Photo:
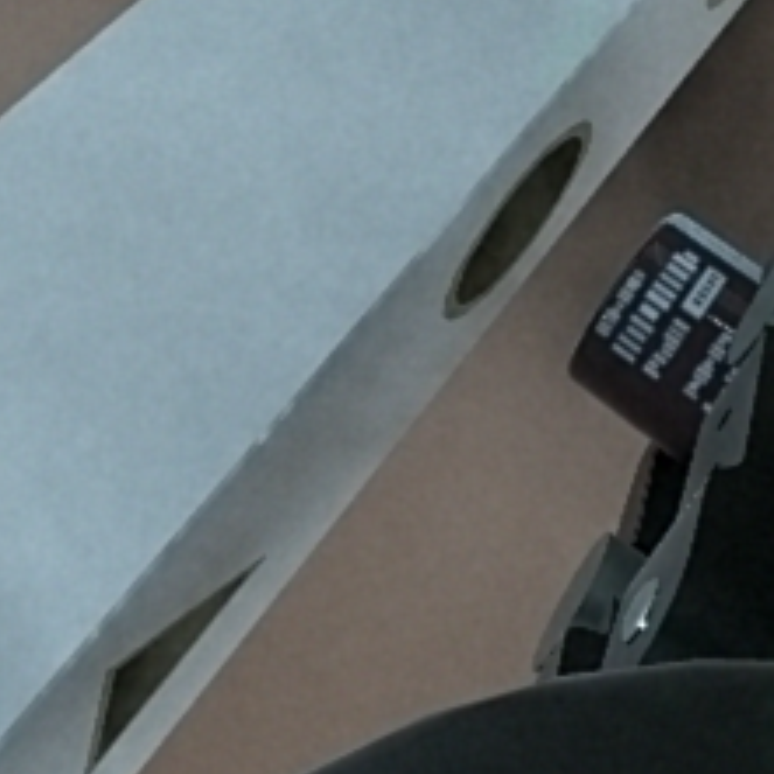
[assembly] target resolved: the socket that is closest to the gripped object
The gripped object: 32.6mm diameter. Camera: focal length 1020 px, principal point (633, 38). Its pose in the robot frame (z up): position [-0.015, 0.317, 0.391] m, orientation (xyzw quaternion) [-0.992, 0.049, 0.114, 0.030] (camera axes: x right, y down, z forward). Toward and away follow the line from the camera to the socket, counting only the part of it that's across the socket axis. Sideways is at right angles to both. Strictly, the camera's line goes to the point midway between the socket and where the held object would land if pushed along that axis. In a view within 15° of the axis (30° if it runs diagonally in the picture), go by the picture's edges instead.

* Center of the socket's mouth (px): (521, 219)
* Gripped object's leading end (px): (620, 290)
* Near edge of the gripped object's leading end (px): (611, 284)
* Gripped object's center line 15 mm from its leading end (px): (695, 344)
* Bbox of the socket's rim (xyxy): [455, 136, 581, 304]
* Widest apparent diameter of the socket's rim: 206 px
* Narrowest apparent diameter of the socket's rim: 42 px
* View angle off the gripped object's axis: 84°
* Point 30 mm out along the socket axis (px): (667, 326)
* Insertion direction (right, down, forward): [-0.81, -0.54, 0.22]
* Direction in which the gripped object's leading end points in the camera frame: [-0.82, -0.53, 0.23]
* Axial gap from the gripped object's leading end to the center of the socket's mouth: 20.2 mm
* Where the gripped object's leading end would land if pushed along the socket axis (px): (525, 221)

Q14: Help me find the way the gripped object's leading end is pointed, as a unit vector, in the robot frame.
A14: [-0.79, 0.62, -0.01]

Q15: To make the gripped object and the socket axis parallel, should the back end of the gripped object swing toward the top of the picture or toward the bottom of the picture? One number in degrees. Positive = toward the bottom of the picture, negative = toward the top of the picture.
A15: 0

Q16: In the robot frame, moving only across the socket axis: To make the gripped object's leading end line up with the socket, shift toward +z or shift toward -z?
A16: +z

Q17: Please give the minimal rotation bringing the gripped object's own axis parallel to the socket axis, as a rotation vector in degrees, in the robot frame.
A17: [0, 0, -1]

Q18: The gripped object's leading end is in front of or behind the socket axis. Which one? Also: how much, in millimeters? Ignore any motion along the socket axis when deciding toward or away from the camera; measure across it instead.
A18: Can't tell exactly from this view: somewhere between 3.0 mm in front and 10.0 mm behind. A closer look or another angle would help.
